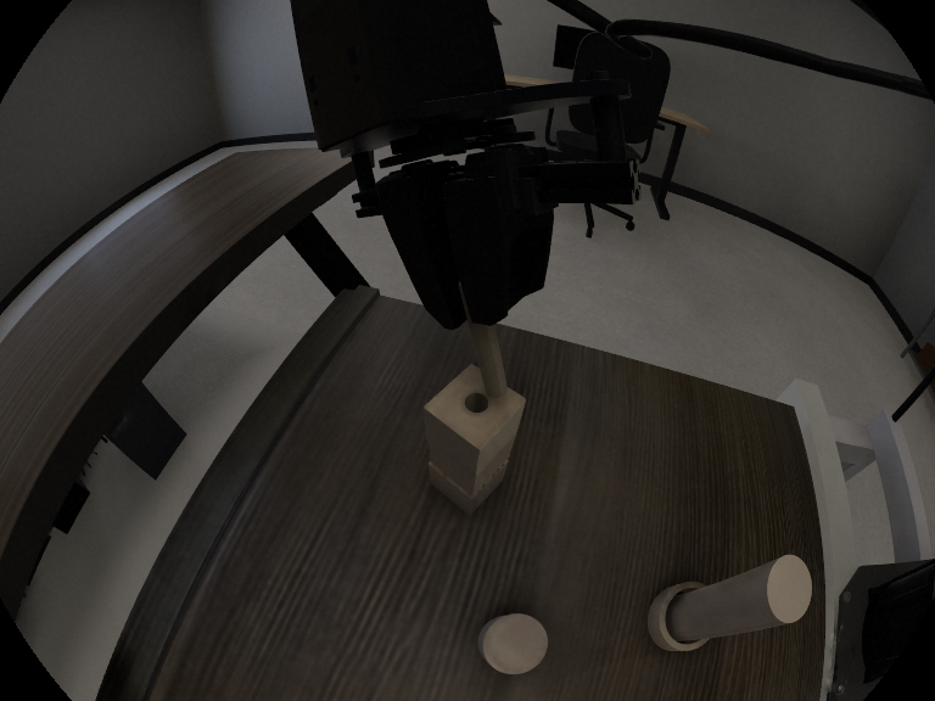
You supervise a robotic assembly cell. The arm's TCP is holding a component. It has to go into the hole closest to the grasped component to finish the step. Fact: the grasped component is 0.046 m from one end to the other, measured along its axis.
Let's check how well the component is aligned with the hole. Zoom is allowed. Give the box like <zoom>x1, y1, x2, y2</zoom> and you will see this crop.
<zoom>440, 290, 570, 420</zoom>
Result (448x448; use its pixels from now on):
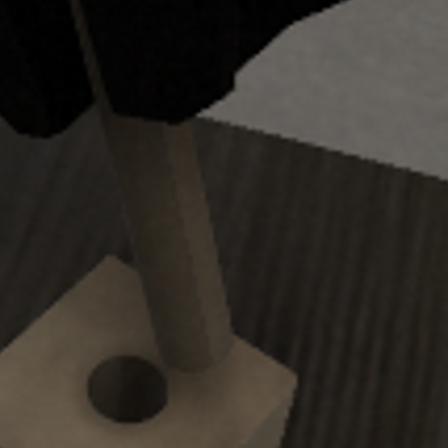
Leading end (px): (196, 348)
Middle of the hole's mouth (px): (128, 388)
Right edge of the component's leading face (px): (234, 344)
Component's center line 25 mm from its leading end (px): (154, 161)
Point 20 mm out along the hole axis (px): (139, 276)
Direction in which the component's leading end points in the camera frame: [0.22, 0.81, 0.54]
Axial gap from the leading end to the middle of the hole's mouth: 0.56 cm
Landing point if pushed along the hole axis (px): (191, 376)
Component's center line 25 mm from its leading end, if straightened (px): (222, 193)

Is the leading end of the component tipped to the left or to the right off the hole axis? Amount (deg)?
Right, 17 degrees

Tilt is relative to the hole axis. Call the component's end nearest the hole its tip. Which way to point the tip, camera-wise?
Away from the camera.

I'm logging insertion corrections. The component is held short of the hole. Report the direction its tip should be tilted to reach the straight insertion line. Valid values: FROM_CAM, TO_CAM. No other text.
FROM_CAM

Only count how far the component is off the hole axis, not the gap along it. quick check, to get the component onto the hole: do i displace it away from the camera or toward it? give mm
toward the camera, 2.9 mm
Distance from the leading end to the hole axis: 0.76 cm
